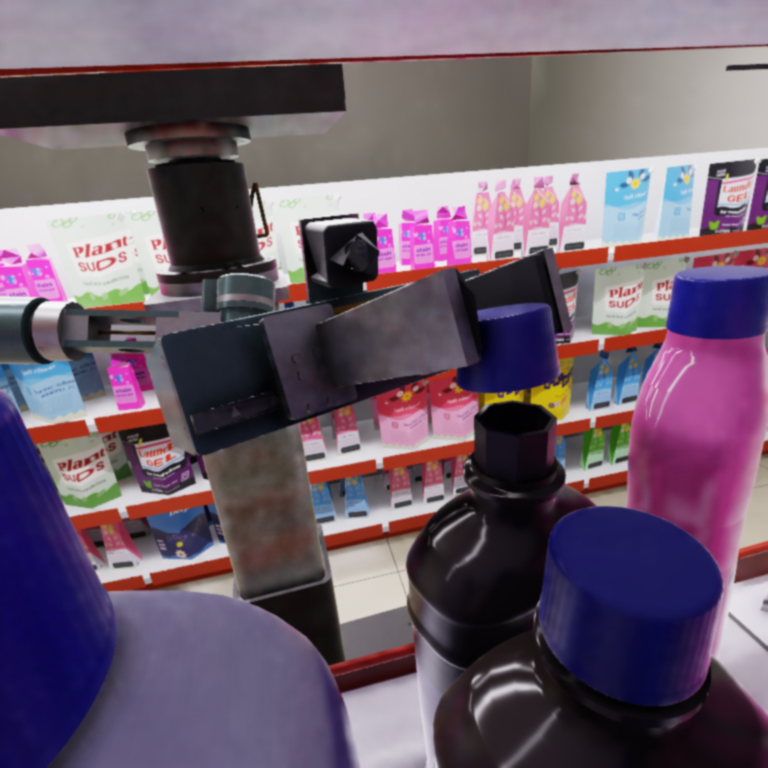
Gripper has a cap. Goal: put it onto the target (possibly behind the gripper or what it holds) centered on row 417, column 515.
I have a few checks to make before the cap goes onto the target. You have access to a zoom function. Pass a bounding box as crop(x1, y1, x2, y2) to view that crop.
crop(400, 230, 630, 460)
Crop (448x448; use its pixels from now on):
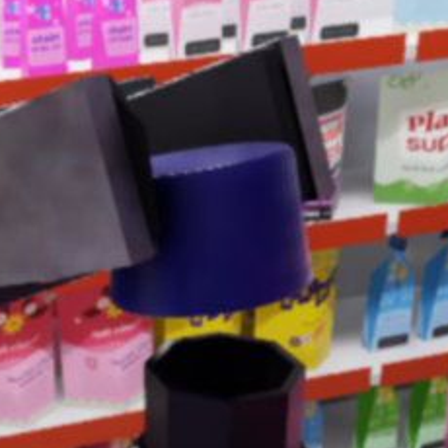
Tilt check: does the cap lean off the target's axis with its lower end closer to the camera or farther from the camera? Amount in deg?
7° closer
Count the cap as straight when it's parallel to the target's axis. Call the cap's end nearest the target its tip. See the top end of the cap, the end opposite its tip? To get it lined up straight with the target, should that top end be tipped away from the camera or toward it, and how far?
Toward the camera, 7 degrees.
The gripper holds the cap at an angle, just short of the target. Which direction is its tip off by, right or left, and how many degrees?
Right, 8 degrees
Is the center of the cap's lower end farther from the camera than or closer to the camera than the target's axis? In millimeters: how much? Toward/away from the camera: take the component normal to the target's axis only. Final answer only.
1.7 mm farther
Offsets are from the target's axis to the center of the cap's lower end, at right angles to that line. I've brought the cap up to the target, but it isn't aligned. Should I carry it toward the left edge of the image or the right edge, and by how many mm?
The right edge, 2.5 mm
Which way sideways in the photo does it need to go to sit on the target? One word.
right
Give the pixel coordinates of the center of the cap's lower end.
(209, 288)
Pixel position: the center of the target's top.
(224, 364)
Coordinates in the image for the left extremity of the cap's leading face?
(112, 298)
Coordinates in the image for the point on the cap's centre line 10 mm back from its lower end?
(201, 221)
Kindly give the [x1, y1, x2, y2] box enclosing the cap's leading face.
[112, 262, 313, 318]
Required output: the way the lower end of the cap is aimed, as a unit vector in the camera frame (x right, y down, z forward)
[0.18, 0.96, 0.23]
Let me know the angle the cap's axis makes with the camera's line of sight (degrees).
75
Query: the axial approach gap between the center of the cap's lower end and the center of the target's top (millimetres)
11.5
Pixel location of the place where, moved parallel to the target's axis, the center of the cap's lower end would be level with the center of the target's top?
(207, 358)
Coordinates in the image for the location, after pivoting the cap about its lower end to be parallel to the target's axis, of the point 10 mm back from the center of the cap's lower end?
(211, 223)
